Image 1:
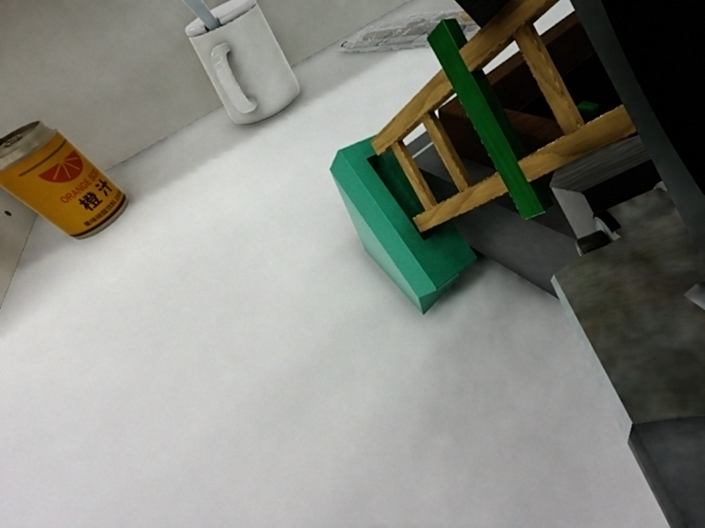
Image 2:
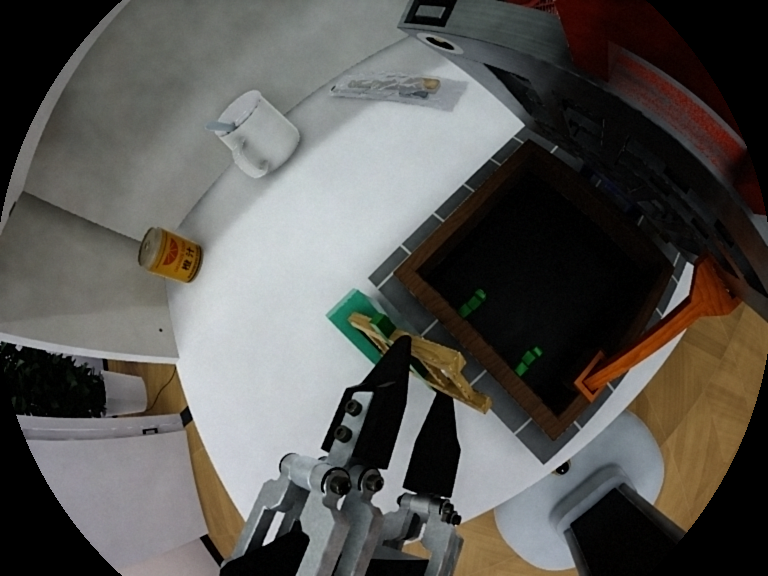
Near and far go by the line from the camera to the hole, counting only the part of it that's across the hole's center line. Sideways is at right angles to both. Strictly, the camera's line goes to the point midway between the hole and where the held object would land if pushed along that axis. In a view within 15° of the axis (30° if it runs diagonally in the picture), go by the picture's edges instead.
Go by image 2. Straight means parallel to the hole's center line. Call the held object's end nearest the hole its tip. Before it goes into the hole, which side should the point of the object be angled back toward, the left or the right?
It should be angled back toward the right.

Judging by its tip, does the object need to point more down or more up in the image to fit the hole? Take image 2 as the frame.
down

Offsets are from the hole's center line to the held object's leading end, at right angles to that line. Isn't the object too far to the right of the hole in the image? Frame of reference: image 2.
No

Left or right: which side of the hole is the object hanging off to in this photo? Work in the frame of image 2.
left

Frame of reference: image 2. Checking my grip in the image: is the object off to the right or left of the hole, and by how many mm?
Left, 3 mm

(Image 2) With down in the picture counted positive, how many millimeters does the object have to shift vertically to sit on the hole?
1 mm
